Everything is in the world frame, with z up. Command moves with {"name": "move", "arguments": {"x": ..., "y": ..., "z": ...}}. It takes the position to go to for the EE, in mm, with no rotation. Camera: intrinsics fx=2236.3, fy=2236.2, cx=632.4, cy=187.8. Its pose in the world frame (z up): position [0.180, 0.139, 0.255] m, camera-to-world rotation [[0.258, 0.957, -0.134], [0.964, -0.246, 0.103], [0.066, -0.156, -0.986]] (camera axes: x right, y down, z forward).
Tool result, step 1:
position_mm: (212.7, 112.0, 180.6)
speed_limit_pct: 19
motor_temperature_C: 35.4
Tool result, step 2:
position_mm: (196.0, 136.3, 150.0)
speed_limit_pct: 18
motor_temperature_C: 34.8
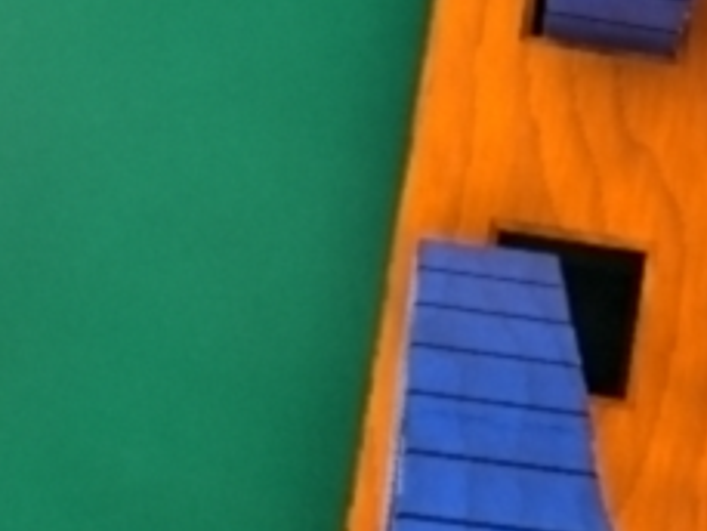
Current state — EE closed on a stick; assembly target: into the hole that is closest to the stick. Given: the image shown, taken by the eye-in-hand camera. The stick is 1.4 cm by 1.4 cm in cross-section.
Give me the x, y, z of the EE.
(196.0, 136.3, 150.0)

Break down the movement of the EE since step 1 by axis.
(-16.7, 24.3, -30.6)
